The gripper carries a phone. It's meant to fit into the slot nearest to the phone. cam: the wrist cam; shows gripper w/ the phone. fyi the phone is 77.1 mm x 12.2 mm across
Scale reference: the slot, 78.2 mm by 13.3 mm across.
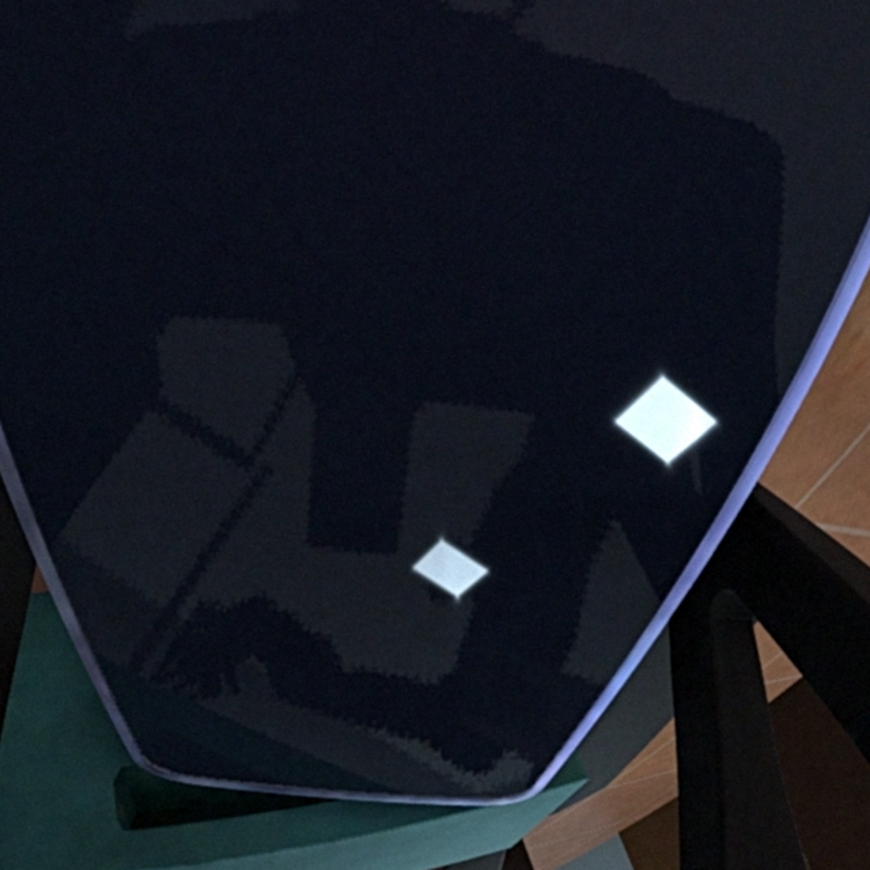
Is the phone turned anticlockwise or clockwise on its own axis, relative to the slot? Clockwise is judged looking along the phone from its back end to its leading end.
clockwise
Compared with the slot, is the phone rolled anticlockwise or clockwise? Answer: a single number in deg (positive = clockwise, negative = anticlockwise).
18
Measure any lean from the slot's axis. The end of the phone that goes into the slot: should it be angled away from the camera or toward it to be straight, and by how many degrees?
Toward the camera, 2°
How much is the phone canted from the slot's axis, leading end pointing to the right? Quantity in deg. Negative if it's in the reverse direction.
5
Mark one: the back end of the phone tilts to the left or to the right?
left
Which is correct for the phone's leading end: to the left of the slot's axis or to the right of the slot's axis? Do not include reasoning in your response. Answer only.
right
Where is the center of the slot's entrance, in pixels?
(311, 773)
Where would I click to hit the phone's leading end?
(337, 772)
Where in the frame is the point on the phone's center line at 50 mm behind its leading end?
(351, 636)
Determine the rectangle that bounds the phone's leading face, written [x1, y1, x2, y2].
[163, 729, 507, 807]
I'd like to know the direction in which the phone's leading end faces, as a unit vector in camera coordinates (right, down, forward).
[-0.08, 0.66, 0.74]
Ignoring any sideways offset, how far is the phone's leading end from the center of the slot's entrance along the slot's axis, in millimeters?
3 mm
